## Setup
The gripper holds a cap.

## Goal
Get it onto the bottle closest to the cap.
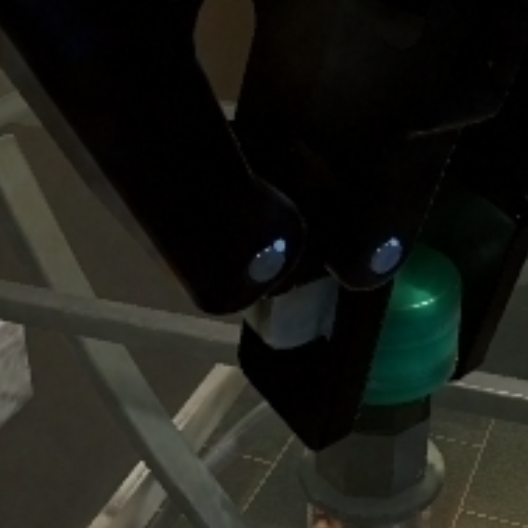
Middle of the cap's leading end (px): [378, 358]
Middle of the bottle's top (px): [375, 399]
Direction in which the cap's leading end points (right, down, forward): [-0.07, 0.88, 0.46]
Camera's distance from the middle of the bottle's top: 16.5 cm

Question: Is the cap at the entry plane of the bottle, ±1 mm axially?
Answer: No
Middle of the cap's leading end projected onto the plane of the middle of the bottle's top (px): [376, 405]

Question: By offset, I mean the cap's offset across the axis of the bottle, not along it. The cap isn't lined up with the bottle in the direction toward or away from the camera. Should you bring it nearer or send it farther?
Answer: Farther

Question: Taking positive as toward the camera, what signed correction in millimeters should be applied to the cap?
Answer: -2 mm

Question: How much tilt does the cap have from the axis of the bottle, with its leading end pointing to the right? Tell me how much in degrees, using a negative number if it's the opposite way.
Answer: 0
